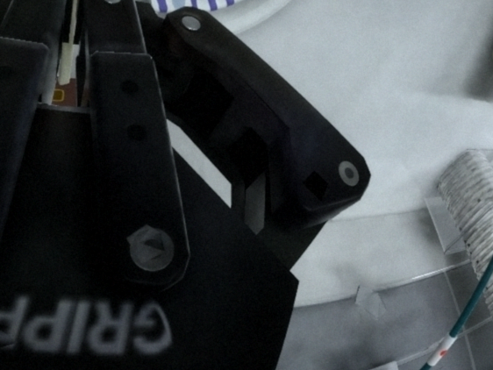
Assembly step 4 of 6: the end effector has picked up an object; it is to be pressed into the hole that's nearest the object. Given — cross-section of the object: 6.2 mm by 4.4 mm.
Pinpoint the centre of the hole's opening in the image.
(55, 95)
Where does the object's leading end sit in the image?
(63, 81)
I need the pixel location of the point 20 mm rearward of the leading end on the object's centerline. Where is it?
(65, 66)
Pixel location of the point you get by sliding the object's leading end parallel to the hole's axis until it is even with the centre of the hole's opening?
(62, 90)
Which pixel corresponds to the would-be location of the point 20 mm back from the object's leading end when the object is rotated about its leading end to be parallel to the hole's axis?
(65, 66)
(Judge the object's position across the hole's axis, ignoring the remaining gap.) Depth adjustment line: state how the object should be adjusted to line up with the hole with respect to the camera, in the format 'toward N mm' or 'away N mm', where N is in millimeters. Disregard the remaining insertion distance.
toward 3.3 mm
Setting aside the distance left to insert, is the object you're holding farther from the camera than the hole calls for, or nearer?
Farther
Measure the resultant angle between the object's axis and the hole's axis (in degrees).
0.8
